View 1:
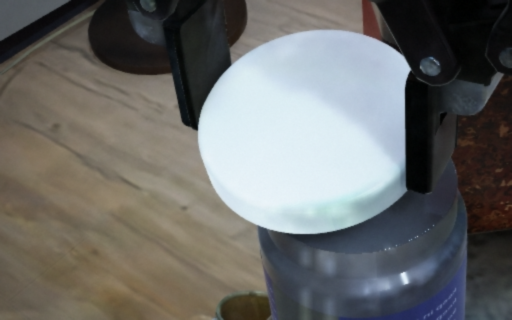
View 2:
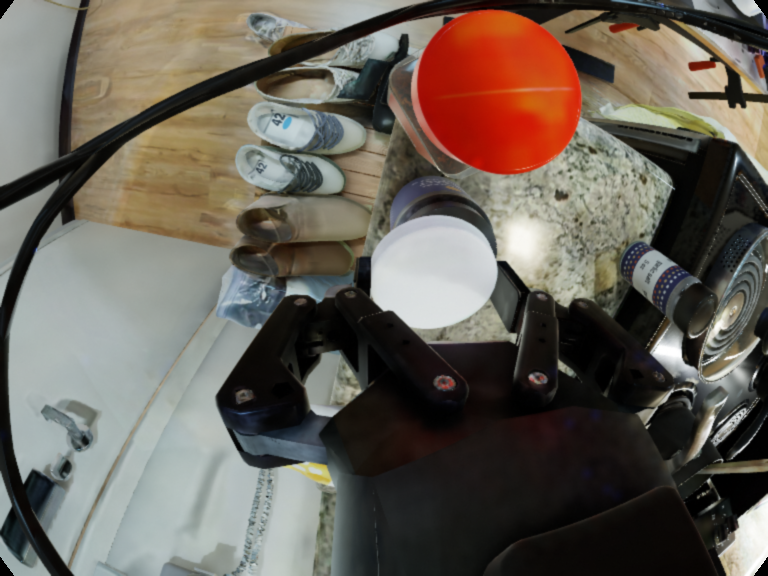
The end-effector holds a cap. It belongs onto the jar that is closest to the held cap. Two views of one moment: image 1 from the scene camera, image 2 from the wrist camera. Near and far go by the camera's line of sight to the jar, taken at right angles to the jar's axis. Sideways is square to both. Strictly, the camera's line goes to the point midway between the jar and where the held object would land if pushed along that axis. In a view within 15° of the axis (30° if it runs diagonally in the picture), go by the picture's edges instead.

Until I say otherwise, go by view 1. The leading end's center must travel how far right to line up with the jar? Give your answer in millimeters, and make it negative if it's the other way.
11.2
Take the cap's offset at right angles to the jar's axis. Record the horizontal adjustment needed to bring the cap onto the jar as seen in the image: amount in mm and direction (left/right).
11.2 mm right
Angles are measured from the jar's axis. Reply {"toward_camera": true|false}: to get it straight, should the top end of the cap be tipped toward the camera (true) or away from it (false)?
{"toward_camera": false}
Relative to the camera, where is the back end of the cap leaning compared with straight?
Toward the camera
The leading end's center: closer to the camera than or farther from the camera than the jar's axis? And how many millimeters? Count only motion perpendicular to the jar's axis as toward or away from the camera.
farther, 3.4 mm
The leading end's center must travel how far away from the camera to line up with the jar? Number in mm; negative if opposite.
-3.4
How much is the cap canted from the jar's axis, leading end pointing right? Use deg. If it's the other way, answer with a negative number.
4.9
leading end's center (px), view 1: (315, 137)
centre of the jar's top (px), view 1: (357, 179)
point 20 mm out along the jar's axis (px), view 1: (354, 127)
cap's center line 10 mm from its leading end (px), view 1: (310, 115)
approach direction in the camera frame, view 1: [0.11, 0.74, 0.66]
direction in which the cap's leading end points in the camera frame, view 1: [0.20, 0.59, 0.78]
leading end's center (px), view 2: (432, 271)
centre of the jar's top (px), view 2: (449, 256)
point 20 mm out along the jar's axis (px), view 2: (456, 272)
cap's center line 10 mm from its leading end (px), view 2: (434, 283)
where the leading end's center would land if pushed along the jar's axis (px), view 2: (428, 259)
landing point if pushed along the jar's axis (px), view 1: (319, 173)
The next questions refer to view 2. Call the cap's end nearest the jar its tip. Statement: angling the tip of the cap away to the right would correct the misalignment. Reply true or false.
false
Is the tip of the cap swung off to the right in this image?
Yes.
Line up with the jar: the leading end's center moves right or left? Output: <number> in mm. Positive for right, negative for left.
11.3
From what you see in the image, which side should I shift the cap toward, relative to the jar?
The right
